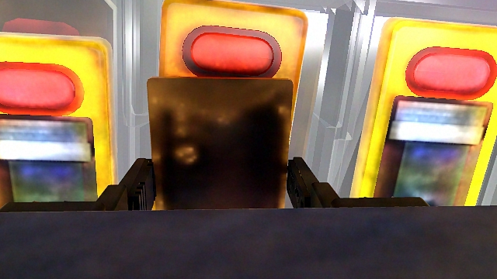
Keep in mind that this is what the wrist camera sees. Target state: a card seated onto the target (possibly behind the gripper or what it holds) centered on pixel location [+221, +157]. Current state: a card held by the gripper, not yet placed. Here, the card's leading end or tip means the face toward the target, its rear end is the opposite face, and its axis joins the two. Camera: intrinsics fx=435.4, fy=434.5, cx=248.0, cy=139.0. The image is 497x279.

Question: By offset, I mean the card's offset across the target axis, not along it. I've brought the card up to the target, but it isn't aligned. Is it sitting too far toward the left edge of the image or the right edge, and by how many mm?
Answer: The left edge, 1 mm
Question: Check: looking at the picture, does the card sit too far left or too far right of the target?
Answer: Too far left
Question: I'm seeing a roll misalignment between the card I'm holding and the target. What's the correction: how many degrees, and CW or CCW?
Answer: 5° CW
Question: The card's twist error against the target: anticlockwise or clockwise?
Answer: The twist error is anticlockwise.
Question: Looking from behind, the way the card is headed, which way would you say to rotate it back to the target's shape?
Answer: Clockwise.
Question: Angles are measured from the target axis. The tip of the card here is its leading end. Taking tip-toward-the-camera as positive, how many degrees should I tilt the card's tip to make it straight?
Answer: -3 degrees
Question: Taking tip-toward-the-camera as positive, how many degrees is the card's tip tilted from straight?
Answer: 3 degrees
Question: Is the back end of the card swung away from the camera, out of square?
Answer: Yes
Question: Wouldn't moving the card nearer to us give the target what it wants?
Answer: Yes
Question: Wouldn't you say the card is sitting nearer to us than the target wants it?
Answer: No
